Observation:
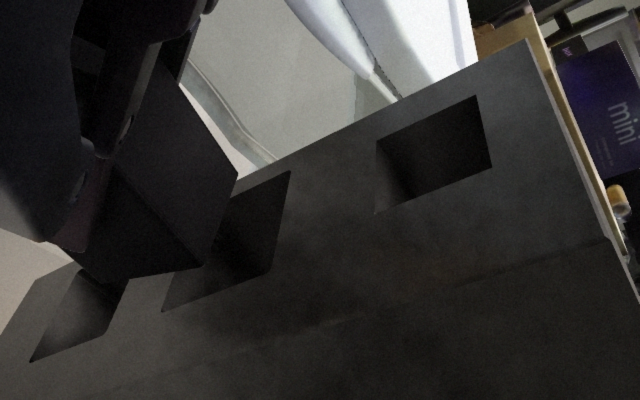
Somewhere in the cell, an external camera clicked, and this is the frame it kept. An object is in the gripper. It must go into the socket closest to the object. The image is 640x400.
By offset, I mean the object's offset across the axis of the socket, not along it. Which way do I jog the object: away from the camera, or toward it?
toward

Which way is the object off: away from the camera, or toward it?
away

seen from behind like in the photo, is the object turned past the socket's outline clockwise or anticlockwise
clockwise

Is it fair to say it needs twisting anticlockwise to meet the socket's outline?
Yes

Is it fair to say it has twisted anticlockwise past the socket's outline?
No

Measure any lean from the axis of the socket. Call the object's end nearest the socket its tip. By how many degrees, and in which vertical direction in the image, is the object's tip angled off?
7° down

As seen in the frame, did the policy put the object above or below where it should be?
Below

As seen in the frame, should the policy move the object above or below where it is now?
Above

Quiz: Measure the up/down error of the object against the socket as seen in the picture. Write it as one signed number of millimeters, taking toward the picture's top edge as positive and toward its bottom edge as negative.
-8 mm

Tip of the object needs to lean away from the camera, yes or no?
No

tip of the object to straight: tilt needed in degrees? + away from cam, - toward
-8°

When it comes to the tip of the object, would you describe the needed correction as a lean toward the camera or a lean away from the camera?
Toward
